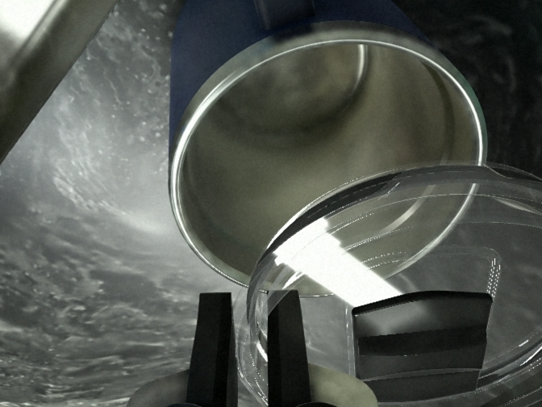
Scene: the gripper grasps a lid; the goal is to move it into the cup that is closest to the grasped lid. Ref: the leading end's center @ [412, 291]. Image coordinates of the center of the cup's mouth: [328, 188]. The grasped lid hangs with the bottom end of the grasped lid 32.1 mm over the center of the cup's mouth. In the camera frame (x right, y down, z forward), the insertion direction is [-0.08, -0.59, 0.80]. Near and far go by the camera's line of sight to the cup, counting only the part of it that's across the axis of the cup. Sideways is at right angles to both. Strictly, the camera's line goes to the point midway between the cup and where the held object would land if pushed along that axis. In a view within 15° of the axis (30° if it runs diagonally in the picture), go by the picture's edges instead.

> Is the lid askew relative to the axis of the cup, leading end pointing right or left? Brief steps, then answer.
Leading end at [412, 291]
10 mm back along its center line: [423, 324]
If it were straight, that would be at [427, 322]
The difference has a component of 4.0 px left
At about 4.45 px/mm, that's 4.0 / 4.45 = 0.9 mm
Its rear end leans asin(0.9 / 10) = 5° that way, so its leading end points right
Answer: Right
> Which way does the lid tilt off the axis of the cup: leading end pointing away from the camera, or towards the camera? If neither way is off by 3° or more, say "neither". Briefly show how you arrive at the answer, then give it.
Leading end at [412, 291]
10 mm back along its center line: [423, 324]
If it were straight, that would be at [427, 322]
The difference has a component of 0.5 px away from the camera
At about 2.71 px/mm, that's 0.5 / 2.71 = 0.2 mm
Its rear end leans asin(0.2 / 10) = 1° that way, so its leading end points towards the camera
Answer: neither
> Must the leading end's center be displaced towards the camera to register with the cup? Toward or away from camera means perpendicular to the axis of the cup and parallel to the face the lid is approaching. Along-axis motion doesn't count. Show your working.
Leading end at [412, 291], cup at [328, 188]
Gap along the axis ≈ 32.1 mm
Pushed straight in, it lands at [375, 211]
Its miss has a component of 38.9 px away from the camera
Scale that way ≈ 2.69 px/mm
Offset = 38.9 / 2.69 = 14.5 mm
Answer: Yes
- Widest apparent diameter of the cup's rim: 304 px
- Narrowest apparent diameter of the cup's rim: 239 px
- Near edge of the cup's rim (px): [272, 61]
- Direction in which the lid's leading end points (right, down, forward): [0.00, -0.63, 0.77]
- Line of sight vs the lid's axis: 51°
